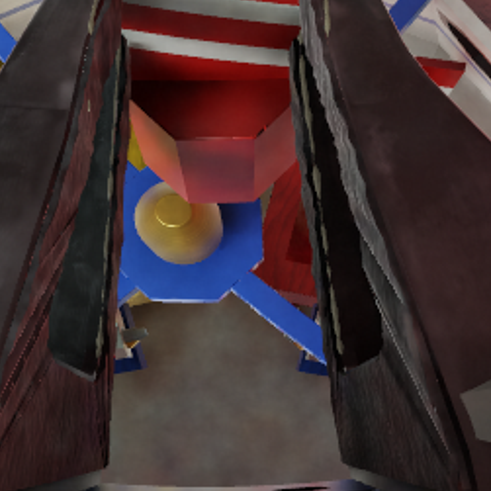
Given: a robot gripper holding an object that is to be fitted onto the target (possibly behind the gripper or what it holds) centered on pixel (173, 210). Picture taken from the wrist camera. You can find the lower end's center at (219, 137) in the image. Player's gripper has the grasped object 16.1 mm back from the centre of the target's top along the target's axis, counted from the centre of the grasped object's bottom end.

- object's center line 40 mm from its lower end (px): (212, 33)
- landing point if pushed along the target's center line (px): (222, 157)
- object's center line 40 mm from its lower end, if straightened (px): (210, 62)
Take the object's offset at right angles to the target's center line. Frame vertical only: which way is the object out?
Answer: Toward the top
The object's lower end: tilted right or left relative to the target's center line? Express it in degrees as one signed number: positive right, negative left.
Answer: -0.2
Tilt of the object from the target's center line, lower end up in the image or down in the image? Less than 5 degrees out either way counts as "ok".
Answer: down
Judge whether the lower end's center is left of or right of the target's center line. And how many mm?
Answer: right, 9 mm
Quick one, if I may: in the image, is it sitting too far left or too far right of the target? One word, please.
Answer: right
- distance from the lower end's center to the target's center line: 15 mm
